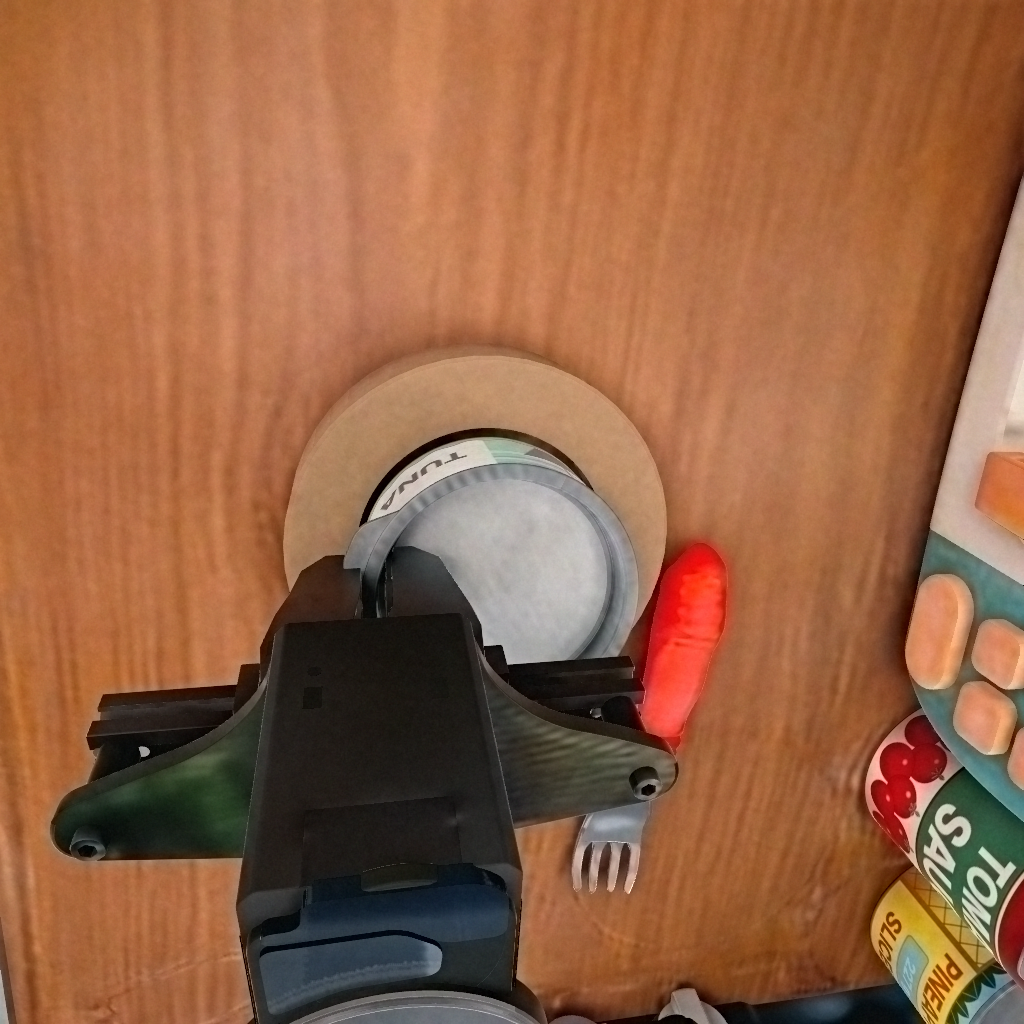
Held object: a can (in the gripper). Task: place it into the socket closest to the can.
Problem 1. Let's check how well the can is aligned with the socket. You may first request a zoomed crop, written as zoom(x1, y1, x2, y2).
zoom(190, 320, 670, 800)
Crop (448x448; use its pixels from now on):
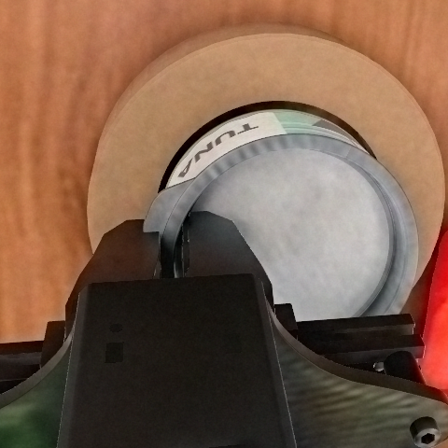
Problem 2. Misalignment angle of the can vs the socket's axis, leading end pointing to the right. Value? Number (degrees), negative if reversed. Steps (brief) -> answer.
Leading end at (273, 218)
30 mm back along its center line: (292, 258)
If it were straight, that would be at (291, 264)
The difference has a component of 2.8 px to the right
At about 3.94 px/mm, that's 2.8 / 3.94 = 0.7 mm
Its tail end leans asin(0.7 / 30) = 1° that way, so its leading end points to the left
Answer: -1
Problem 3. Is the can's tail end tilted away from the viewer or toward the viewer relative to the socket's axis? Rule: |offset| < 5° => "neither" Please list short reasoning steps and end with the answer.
If it were straight, the can would be seen about 25° from end-on
It's seen about 22° from end-on
Its tail end leans 25 - 22 = 3° toward the viewer, so its leading end points away from the viewer
Answer: neither
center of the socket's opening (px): (273, 214)
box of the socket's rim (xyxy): [155, 101, 386, 317]
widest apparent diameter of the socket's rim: 234 px
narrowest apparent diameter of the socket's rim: 212 px
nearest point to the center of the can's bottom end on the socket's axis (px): (275, 218)
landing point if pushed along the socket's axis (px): (272, 215)
